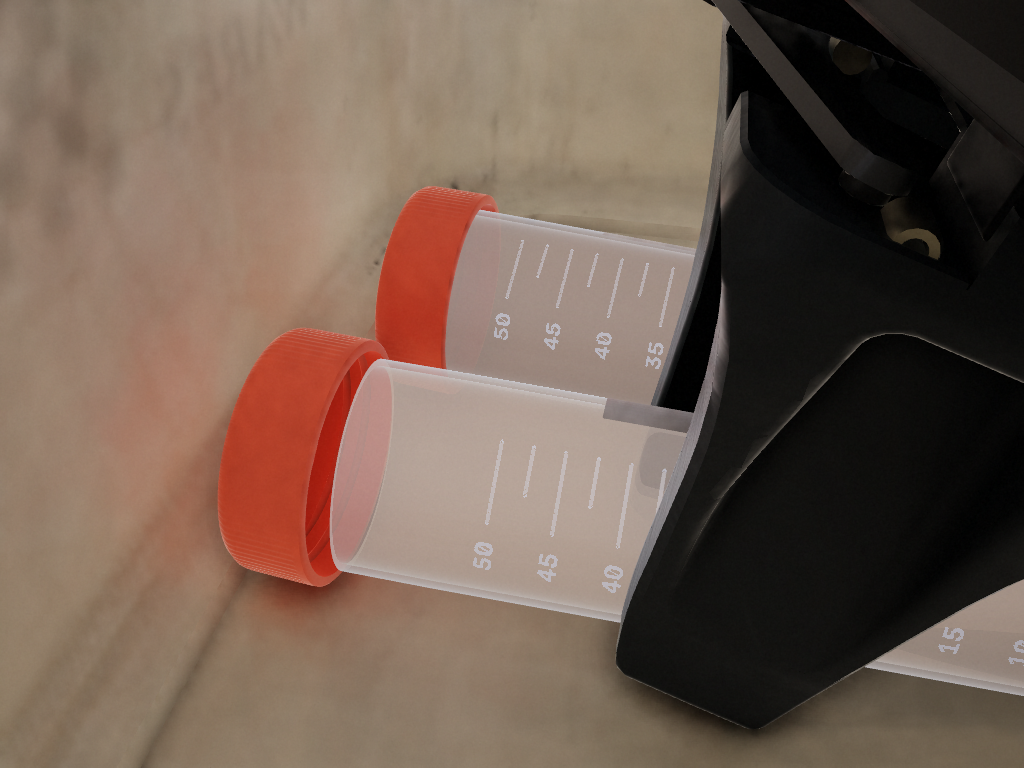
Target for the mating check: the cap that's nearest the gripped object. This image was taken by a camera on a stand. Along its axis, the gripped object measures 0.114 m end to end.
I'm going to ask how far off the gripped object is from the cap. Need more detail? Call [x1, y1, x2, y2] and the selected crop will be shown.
[250, 190, 720, 660]
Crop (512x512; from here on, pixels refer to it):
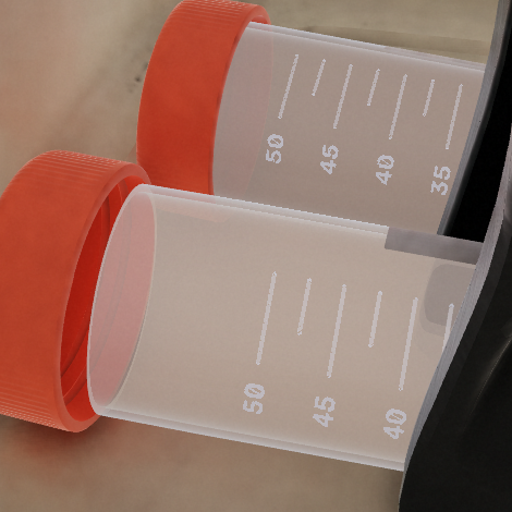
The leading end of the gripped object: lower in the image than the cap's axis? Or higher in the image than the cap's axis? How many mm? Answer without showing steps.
0 mm
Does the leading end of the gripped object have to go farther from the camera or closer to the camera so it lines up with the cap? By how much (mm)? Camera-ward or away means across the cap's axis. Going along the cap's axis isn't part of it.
0 mm
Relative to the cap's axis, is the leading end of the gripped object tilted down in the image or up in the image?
down
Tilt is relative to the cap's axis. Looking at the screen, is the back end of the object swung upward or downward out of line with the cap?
upward
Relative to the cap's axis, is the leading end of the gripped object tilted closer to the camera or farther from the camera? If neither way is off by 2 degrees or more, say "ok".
closer
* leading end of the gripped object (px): (124, 298)
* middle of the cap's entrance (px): (111, 297)
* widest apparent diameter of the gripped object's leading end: 235 px
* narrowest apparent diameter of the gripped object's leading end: 55 px
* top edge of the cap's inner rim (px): (139, 175)
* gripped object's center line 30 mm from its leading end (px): (355, 340)
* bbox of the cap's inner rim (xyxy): [60, 176, 153, 419]
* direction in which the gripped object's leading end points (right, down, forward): [-0.98, -0.17, 0.12]
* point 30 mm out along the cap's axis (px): (339, 347)
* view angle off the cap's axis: 73 degrees
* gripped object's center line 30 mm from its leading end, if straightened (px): (353, 348)
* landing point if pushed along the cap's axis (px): (111, 296)
